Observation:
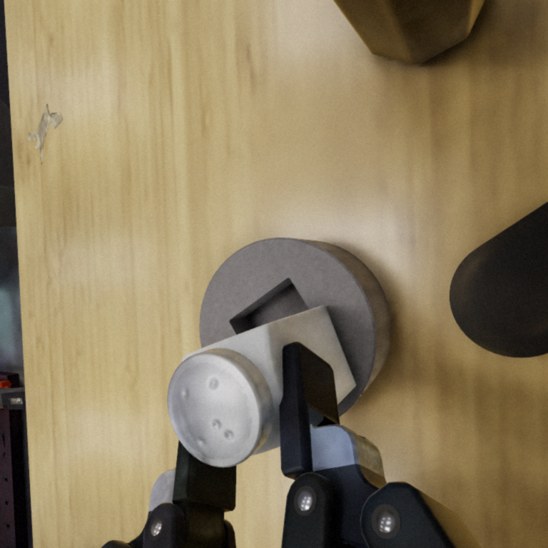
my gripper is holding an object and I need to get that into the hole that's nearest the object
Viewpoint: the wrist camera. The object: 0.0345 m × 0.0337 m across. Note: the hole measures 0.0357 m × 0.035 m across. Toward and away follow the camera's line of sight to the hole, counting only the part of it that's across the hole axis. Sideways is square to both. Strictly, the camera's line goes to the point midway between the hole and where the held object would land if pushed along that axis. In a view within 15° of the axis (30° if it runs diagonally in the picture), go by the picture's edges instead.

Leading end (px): (303, 356)
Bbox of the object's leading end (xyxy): [256, 304, 357, 406]
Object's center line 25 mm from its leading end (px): (276, 372)
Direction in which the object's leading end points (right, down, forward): [0.45, -0.05, 0.89]
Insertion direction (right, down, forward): [0.43, -0.04, 0.90]
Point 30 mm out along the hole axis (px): (243, 348)
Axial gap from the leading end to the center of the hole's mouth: 0.4 mm
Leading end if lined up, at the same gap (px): (278, 334)
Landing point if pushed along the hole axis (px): (304, 356)
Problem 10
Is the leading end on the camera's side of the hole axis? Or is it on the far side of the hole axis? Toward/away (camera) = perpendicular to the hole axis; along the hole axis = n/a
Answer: Camera's side
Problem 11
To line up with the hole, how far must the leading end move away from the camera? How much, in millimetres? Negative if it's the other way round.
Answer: +6.4
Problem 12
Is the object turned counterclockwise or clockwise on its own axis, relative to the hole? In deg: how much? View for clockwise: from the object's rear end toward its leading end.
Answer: Clockwise, 12°
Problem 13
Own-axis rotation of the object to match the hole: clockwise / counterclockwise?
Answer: Counterclockwise
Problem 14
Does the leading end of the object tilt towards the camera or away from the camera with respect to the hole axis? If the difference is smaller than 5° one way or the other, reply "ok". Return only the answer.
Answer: ok
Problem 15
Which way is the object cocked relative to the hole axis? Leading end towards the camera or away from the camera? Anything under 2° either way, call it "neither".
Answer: neither
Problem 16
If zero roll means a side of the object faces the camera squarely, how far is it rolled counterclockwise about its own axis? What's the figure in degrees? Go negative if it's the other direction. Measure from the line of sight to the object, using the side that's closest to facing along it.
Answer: -10
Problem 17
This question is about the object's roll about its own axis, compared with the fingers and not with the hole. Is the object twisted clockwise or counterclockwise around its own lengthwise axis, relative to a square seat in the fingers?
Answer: Clockwise
